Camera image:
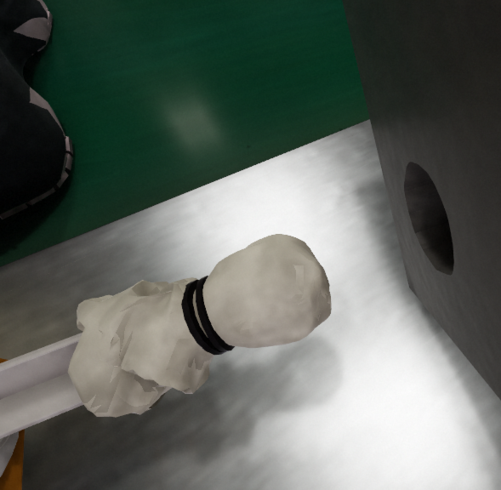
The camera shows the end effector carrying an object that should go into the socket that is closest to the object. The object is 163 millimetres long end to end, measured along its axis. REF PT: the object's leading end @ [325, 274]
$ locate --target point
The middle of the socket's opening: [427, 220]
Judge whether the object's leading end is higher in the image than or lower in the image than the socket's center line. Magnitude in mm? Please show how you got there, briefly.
Leading end at [325, 274], socket at [427, 220]
Gap along the axis ≈ 23.4 mm
Pushed straight in, it lands at [437, 235]
Its miss has a component of 17.5 px down in the image
Scale that way ≈ 4.78 px/mm
Offset = 17.5 / 4.78 = 3.7 mm
=> Lower, 3.7 mm
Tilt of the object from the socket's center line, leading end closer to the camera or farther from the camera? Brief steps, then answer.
If it were straight, the object would be seen about 89° from end-on
It's seen about 96° from end-on
Its tail end leans 96 - 89 = 7° farther from the camera, so its leading end points closer to the camera
=> Closer
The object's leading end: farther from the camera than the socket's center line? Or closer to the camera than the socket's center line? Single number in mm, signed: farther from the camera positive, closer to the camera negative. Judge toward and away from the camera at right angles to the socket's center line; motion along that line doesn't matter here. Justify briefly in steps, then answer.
Leading end at [325, 274], socket at [427, 220]
Gap along the axis ≈ 23.4 mm
Pushed straight in, it lands at [437, 235]
Its miss has a component of 5.4 px closer to the camera
Scale that way ≈ 1.49 px/mm
Offset = 5.4 / 1.49 = 3.6 mm
=> -3.6
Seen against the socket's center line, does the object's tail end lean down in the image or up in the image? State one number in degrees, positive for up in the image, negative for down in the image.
-3
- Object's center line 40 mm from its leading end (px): [93, 365]
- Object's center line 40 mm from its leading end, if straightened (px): [68, 361]
